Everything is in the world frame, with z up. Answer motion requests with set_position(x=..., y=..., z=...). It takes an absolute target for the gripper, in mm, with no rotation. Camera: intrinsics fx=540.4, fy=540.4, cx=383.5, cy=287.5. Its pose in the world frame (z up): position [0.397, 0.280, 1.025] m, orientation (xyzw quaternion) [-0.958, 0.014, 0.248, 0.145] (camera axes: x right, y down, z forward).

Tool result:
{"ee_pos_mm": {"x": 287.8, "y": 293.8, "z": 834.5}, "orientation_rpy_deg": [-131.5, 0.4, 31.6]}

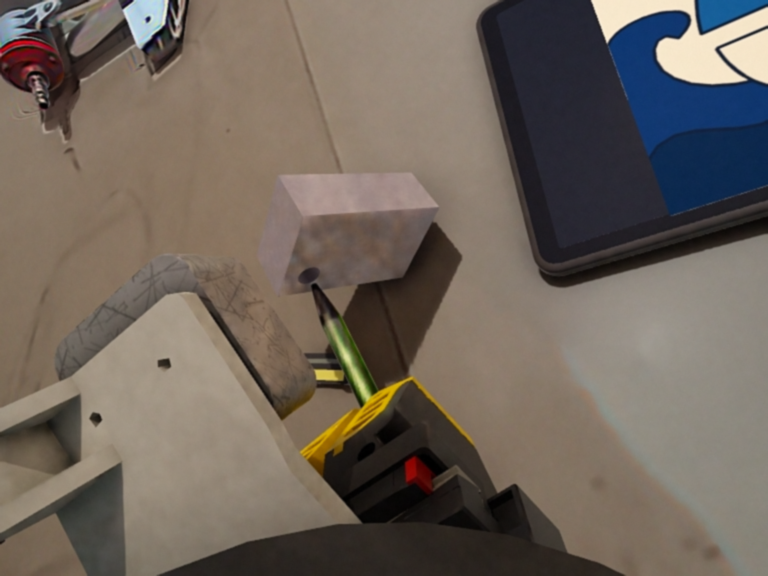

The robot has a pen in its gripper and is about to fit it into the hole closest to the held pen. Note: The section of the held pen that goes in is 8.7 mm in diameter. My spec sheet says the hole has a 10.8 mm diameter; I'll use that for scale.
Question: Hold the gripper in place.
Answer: set_position(x=287.8, y=293.8, z=834.5)
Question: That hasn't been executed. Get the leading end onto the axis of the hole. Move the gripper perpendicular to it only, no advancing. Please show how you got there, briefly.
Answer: Now at {"x": 287.8, "y": 293.8, "z": 834.5}
Move by {"x": 0.2, "y": 0.2, "z": 0.1}
x: 287.8 + 0.2 = 288.0
y: 293.8 + 0.2 = 294.0
z: 834.5 + 0.1 = 834.6
=> set_position(x=288.0, y=294.0, z=834.6)
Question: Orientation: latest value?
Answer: [-131.5, 0.4, 31.6]
